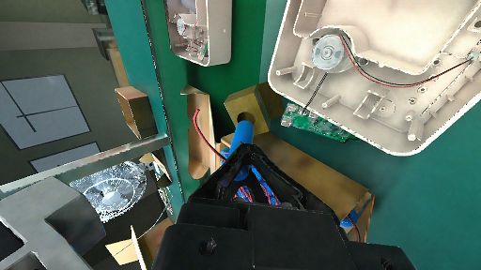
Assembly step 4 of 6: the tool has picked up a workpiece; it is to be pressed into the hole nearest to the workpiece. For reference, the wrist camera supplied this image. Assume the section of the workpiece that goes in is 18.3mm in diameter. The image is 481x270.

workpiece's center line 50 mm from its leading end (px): (238, 159)
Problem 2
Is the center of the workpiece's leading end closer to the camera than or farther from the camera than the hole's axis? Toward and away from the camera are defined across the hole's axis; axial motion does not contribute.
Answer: farther
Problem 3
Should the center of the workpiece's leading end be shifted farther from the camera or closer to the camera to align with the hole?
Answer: closer
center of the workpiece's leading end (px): (245, 128)
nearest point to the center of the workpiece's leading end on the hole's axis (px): (245, 123)
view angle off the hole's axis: 29°
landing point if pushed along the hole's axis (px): (246, 125)
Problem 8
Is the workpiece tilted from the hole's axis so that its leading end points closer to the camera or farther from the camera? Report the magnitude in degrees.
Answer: farther, 1°
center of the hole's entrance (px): (245, 120)
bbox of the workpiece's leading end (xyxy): [236, 120, 254, 135]
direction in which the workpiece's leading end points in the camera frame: [0.12, -0.53, 0.84]
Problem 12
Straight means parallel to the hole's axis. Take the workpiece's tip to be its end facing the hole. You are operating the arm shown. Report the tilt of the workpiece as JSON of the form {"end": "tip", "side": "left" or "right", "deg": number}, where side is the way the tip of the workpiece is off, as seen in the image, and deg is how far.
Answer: {"end": "tip", "side": "left", "deg": 3}
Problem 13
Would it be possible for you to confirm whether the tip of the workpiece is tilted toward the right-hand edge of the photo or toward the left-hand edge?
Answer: It is tilted toward the left-hand edge.
